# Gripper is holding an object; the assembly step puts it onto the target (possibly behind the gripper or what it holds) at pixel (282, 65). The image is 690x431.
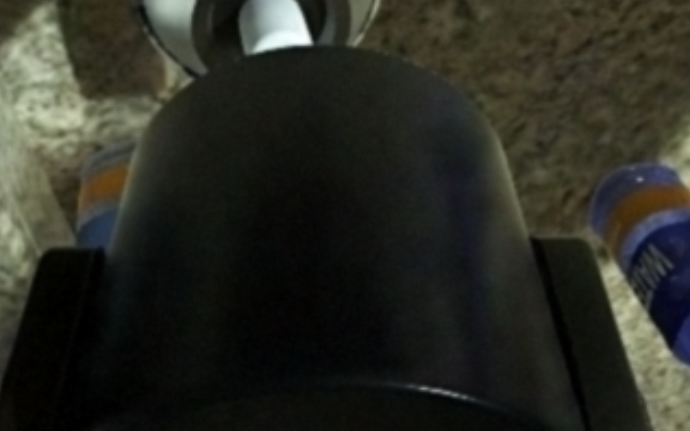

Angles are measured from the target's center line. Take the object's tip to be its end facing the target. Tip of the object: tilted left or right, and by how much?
Right by 9.6°
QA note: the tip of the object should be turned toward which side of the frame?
Left
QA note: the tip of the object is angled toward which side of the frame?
Right
